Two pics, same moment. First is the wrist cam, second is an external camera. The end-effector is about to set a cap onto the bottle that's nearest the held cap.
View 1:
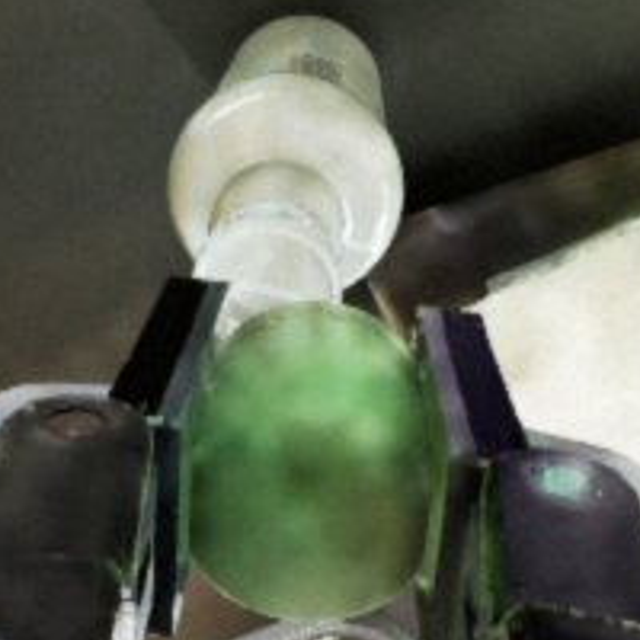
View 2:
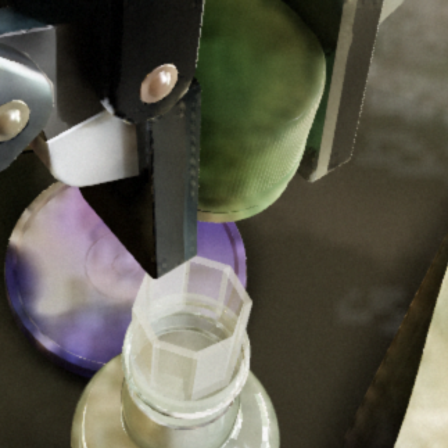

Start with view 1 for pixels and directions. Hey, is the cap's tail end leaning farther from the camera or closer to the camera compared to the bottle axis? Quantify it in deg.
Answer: farther, 4°

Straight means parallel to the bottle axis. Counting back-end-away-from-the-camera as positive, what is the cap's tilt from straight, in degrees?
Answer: 4 degrees

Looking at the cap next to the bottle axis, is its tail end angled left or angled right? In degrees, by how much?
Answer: 0°

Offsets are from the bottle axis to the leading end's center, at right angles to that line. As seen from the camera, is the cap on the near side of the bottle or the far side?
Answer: near

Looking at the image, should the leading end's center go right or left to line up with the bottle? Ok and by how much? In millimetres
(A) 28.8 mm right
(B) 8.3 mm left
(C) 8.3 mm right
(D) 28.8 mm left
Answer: B
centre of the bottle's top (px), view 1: (255, 345)
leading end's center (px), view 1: (315, 393)
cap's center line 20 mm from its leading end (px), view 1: (305, 511)
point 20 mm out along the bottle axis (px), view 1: (242, 419)
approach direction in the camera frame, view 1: [0.08, -0.37, 0.93]
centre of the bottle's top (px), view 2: (192, 305)
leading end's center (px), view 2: (213, 151)
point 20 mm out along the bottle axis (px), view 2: (200, 246)
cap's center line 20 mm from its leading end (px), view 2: (230, 70)
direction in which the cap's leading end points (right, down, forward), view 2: [-0.02, 0.37, 0.93]
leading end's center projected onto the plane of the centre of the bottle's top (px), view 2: (201, 243)
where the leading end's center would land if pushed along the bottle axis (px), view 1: (321, 293)

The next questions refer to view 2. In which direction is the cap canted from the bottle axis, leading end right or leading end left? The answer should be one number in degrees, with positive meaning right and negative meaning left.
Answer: -3

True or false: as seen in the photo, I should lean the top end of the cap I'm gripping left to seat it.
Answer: True

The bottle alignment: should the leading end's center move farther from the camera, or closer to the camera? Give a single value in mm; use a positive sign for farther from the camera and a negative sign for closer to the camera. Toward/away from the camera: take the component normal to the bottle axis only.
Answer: -12.6

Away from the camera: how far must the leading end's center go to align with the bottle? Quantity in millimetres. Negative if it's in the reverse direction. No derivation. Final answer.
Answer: -12.6
